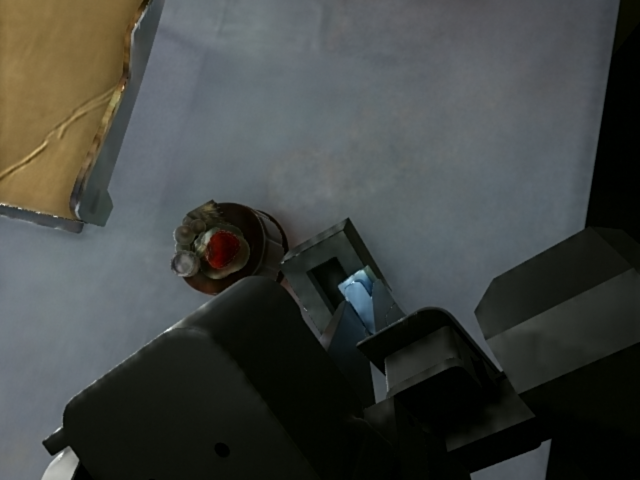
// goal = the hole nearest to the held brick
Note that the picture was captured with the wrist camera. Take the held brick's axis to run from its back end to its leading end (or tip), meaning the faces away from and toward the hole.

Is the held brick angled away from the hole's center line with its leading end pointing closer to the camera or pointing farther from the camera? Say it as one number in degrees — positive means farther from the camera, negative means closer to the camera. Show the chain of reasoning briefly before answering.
Leading end at (373, 299)
10 mm back along its center line: (368, 305)
If it were straight, that would be at (372, 307)
The difference has a component of 1.3 px closer to the camera
At about 1.92 px/mm, that's 1.3 / 1.92 = 0.7 mm
Its back end leans asin(0.7 / 10) = 4° that way, so its leading end points farther from the camera
So: 4
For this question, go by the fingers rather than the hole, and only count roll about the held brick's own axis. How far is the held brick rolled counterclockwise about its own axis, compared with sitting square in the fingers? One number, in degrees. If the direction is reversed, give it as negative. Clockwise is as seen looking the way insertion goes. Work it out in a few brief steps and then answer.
Across its leading end, its midline runs from (355, 273) to (390, 326)
Square in the fingers, that would run from (355, 272) to (390, 326)
So it's rolled about 0°
So: 0
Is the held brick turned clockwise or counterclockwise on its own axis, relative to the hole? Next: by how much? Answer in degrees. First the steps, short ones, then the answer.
Across its leading end, its midline runs from (355, 273) to (390, 326)
Matched to the hole, that would run from (358, 271) to (387, 327)
So it's rolled about 6° counterclockwise
So: 6 degrees counterclockwise
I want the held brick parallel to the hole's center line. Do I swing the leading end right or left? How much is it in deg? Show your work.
Leading end at (373, 299)
10 mm back along its center line: (368, 305)
If it were straight, that would be at (372, 307)
The difference has a component of 4.4 px left
At about 2.11 px/mm, that's 4.4 / 2.11 = 2.1 mm
Its back end leans asin(2.1 / 10) = 12° that way, so its leading end points right
So: 12 degrees left
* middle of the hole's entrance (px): (337, 291)
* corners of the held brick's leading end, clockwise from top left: (343, 280), (368, 264), (404, 318), (377, 333)
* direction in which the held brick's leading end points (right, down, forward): [0.35, -0.15, 0.92]
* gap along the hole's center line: 4.2 mm
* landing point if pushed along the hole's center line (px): (373, 296)
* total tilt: 13 degrees
